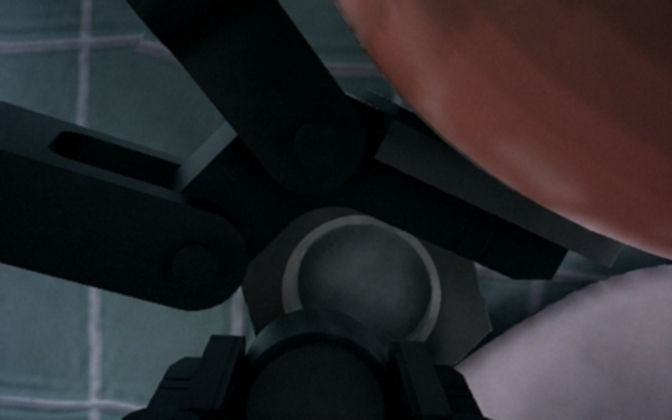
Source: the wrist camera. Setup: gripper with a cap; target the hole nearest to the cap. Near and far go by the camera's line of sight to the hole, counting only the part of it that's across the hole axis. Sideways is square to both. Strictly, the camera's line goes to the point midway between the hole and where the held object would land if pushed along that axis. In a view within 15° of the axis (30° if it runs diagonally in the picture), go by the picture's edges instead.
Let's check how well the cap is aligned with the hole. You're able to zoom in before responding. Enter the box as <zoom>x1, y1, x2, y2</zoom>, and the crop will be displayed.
<zoom>170, 80, 510, 420</zoom>
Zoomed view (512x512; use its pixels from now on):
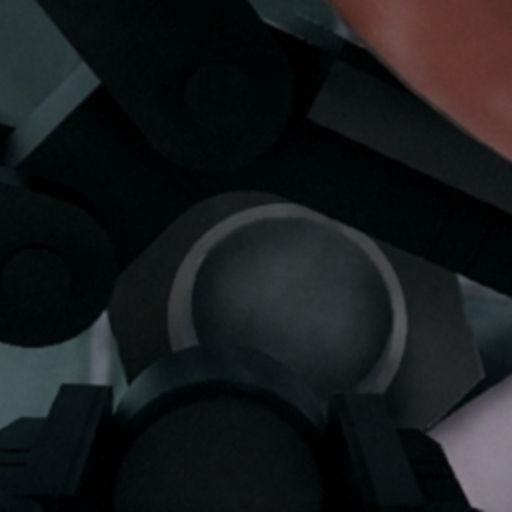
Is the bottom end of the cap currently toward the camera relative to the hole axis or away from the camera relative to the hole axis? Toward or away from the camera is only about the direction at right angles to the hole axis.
Away
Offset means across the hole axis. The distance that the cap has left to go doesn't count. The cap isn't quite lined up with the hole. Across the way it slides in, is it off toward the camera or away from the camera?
away
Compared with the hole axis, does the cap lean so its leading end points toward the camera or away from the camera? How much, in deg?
Toward, 1 degree
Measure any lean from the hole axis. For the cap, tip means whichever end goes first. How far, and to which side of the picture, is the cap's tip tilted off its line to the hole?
9° to the left
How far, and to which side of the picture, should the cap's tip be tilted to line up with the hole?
9° to the right
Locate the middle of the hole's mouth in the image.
(285, 322)
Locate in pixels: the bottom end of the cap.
(218, 447)
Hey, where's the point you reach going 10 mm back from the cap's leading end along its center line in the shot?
(218, 477)
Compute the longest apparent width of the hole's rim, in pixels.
215 px
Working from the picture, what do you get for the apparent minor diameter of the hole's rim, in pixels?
208 px
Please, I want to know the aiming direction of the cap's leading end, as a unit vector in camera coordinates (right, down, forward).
[-0.03, -0.18, 0.98]
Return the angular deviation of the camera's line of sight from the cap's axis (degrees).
23 degrees
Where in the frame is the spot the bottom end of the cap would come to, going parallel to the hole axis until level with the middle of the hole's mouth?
(228, 424)
